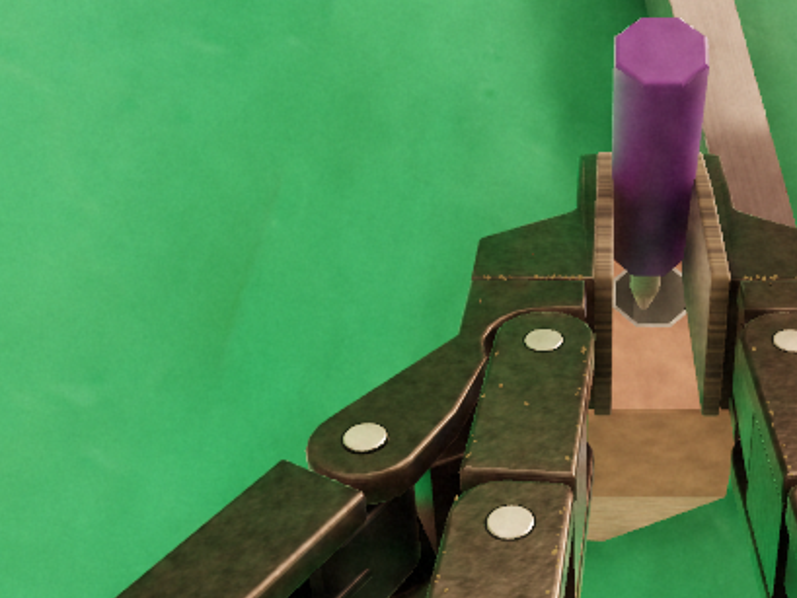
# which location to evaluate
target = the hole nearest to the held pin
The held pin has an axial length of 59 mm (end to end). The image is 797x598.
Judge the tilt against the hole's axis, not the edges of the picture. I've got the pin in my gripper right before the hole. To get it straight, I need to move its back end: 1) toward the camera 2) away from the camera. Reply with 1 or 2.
2

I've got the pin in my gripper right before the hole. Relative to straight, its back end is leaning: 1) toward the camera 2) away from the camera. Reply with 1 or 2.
1

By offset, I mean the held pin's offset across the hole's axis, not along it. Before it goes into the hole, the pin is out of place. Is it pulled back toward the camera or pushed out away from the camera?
Pulled back

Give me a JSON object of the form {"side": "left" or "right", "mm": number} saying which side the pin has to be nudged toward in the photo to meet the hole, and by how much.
{"side": "right", "mm": 1.3}
